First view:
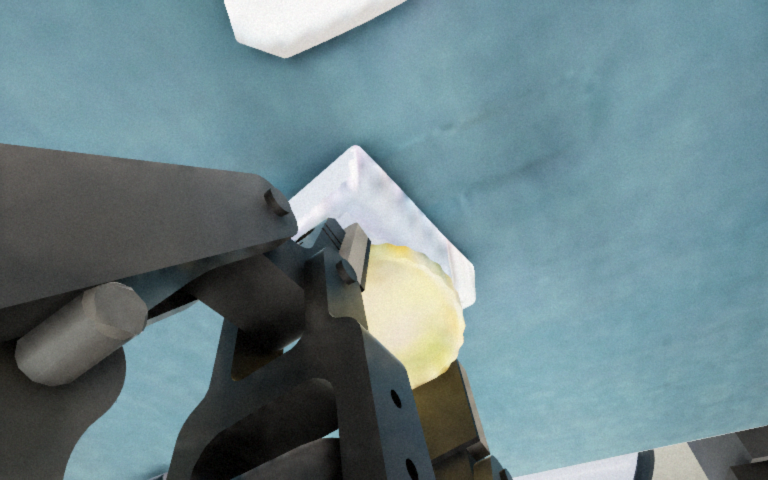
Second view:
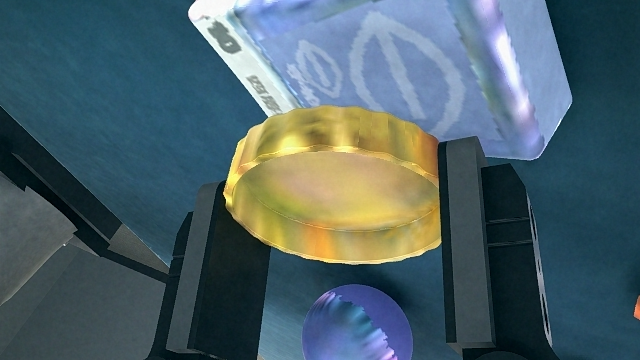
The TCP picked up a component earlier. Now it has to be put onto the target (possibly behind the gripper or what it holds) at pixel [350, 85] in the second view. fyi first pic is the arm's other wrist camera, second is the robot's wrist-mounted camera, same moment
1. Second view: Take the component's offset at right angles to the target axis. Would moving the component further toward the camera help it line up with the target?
Yes
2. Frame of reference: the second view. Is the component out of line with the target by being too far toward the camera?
No
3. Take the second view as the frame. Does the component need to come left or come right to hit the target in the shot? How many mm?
Left, 8.4 mm
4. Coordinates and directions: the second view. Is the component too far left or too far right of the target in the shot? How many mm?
Right, 8.4 mm
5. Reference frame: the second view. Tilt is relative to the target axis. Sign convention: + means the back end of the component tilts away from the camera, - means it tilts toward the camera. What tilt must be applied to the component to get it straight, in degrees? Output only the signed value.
+8
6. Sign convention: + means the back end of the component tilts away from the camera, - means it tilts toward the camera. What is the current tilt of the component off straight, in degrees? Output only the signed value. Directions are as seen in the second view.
-8
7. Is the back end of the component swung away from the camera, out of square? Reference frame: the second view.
No
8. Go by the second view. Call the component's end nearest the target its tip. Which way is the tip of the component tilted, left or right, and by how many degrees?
Left, 18 degrees
